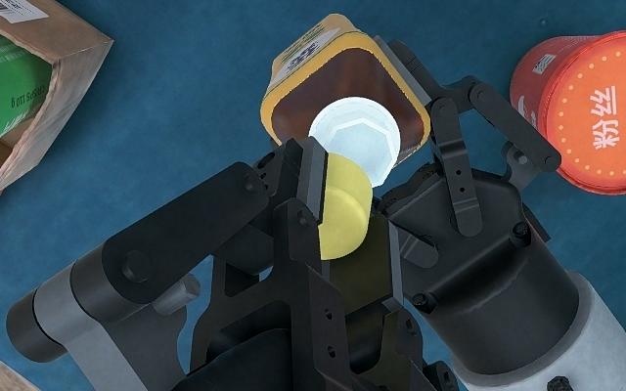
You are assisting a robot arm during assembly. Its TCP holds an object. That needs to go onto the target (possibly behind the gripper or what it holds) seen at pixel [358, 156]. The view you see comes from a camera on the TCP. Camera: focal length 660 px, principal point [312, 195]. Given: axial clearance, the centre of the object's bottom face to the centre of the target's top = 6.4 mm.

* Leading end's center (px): [324, 190]
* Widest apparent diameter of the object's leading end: 95 px
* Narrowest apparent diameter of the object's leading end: 73 px
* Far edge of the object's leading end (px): [337, 226]
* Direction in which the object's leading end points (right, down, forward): [0.15, -0.62, 0.77]
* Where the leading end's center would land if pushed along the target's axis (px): [324, 184]
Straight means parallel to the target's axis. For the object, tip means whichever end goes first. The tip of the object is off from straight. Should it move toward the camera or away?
away
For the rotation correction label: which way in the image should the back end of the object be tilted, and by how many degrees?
Right, 14.1°
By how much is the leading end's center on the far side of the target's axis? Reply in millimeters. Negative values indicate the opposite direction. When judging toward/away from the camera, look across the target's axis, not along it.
7
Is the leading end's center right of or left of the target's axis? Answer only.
Left
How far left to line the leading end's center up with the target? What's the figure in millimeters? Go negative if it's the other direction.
-13
